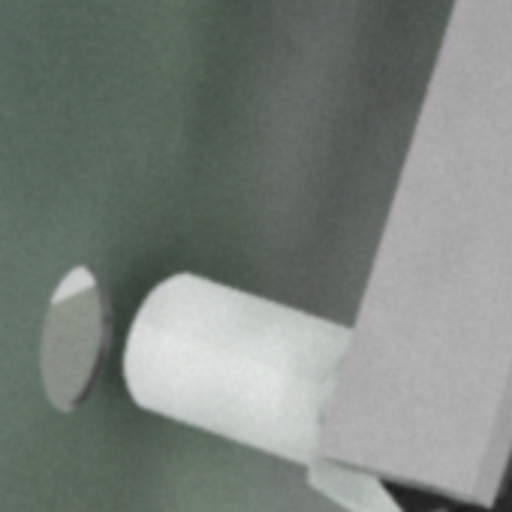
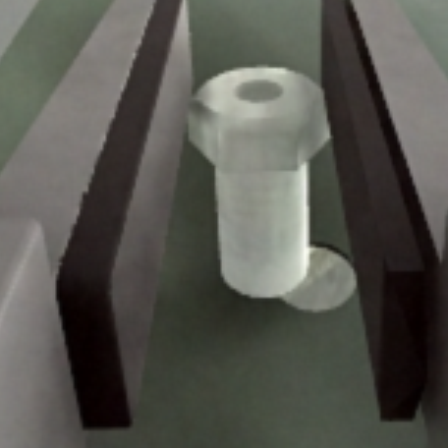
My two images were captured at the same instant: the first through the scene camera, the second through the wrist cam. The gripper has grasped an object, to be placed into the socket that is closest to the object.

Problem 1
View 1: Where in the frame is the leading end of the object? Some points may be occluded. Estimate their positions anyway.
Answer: (159, 338)
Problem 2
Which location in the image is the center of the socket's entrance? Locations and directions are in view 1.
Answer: (75, 338)
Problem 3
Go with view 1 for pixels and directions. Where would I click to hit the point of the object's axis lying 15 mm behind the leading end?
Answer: (322, 395)
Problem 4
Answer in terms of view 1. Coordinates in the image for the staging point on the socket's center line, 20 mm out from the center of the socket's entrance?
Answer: (305, 376)
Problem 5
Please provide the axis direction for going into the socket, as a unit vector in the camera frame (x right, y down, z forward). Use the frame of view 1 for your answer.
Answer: [-0.86, -0.15, 0.48]
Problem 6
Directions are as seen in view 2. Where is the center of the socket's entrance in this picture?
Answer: (313, 274)
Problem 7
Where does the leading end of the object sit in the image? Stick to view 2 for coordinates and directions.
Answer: (264, 270)
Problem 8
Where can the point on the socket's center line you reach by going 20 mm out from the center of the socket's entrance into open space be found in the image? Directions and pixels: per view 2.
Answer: (315, 155)
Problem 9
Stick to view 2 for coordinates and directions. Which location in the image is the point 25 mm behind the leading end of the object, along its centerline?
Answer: (258, 90)
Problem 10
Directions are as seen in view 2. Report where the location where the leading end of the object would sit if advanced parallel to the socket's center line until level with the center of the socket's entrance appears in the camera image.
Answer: (265, 290)
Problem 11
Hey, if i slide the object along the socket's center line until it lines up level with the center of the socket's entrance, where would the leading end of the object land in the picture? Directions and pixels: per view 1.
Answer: (117, 331)
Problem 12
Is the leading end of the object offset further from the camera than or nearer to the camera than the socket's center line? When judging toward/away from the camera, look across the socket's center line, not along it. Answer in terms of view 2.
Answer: Nearer
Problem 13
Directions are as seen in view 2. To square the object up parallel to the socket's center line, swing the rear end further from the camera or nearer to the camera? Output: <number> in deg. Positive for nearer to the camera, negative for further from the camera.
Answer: +9
